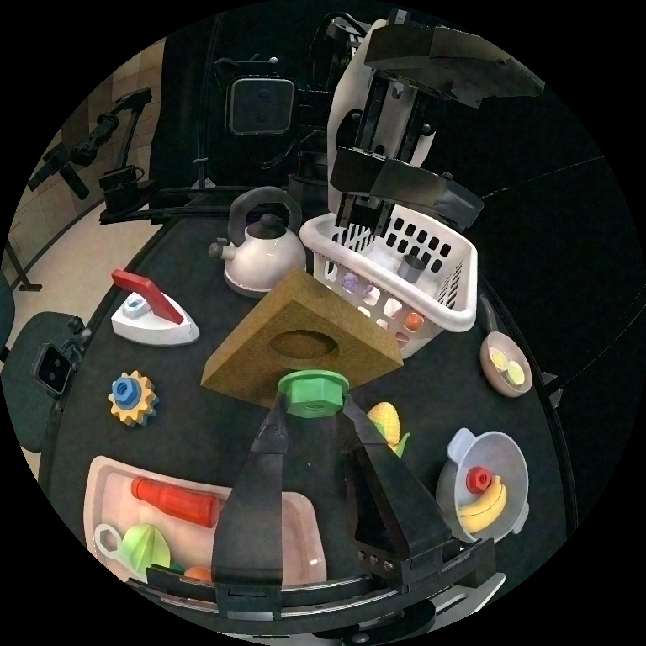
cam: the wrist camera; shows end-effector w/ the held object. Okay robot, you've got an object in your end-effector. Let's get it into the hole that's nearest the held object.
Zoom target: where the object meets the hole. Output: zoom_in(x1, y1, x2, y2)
zoom_in(240, 300, 390, 450)
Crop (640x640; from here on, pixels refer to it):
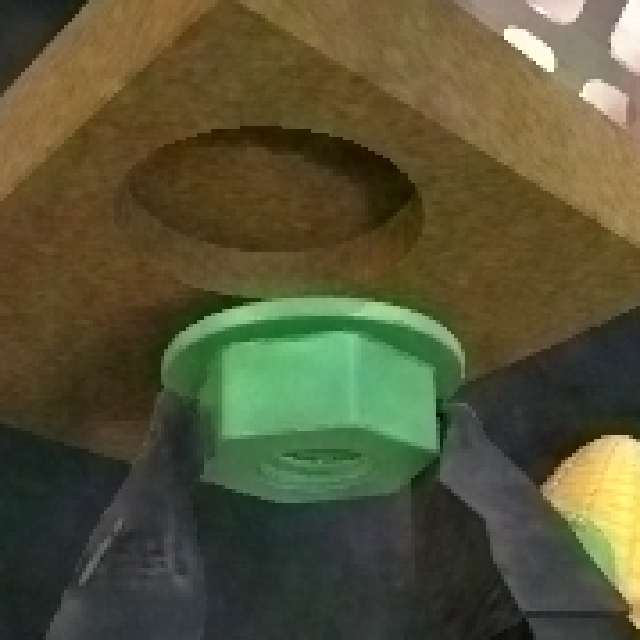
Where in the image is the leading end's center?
(313, 367)
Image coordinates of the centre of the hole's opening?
(268, 224)
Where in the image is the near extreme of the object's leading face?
(317, 293)
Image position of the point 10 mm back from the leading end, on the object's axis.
(315, 448)
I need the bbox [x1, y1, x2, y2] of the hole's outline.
[113, 127, 424, 298]
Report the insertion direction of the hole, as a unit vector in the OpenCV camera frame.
[-0.03, -0.76, 0.65]
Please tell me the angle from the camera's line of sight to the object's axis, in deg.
65
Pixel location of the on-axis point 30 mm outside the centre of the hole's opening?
(264, 455)
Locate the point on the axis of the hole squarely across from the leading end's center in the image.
(265, 364)
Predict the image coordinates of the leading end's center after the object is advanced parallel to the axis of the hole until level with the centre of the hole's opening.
(312, 227)
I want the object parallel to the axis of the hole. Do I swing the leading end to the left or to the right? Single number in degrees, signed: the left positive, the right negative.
-1
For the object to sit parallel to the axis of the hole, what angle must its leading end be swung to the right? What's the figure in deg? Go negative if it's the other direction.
1
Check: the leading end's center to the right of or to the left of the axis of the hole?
Right
